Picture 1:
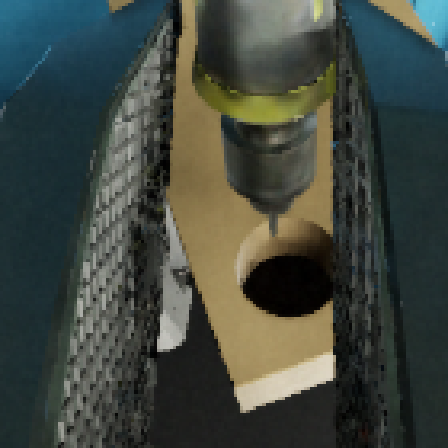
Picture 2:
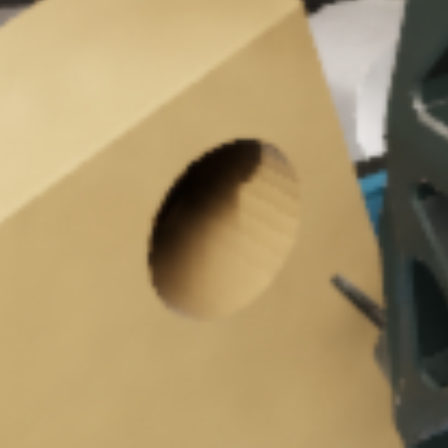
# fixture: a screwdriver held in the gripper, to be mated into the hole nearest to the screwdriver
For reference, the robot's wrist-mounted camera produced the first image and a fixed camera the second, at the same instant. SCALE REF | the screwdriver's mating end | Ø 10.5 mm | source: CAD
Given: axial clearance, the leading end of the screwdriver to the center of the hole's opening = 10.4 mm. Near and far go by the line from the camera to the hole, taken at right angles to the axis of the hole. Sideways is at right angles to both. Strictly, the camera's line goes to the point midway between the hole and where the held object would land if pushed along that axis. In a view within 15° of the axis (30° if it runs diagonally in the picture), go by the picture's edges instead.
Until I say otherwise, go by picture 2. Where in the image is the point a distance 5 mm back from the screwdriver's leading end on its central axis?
(378, 316)
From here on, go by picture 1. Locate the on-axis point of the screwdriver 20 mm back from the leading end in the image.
(268, 124)
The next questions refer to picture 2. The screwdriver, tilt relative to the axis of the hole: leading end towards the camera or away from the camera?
Towards
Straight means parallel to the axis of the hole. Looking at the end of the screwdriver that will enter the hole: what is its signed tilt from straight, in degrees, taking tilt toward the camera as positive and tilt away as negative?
9°
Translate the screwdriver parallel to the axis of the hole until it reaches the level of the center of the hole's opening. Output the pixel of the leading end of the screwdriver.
(248, 229)
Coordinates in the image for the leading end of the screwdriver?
(334, 278)
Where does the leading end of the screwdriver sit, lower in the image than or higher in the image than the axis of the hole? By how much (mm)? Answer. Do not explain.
1.0 mm higher
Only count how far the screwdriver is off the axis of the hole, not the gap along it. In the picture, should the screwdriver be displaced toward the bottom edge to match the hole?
Yes
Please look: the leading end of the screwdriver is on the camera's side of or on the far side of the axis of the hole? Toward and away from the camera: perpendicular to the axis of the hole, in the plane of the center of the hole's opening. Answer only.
Far side
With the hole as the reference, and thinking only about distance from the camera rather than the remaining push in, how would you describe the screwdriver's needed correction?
Closer to the camera
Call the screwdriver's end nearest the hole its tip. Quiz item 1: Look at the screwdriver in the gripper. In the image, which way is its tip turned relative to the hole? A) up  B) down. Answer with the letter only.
A
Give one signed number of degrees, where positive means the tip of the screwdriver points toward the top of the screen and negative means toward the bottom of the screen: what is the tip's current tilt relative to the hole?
9
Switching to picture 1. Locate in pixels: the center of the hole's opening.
(289, 266)
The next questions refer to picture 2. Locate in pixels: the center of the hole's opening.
(227, 230)
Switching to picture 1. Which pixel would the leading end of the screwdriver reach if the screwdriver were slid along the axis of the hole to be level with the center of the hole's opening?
(274, 262)
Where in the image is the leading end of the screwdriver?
(273, 234)
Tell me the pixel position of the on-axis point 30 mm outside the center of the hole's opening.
(293, 165)
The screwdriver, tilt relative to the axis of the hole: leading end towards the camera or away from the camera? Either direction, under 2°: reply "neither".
Towards
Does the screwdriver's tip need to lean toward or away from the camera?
It needs to lean away from the camera.
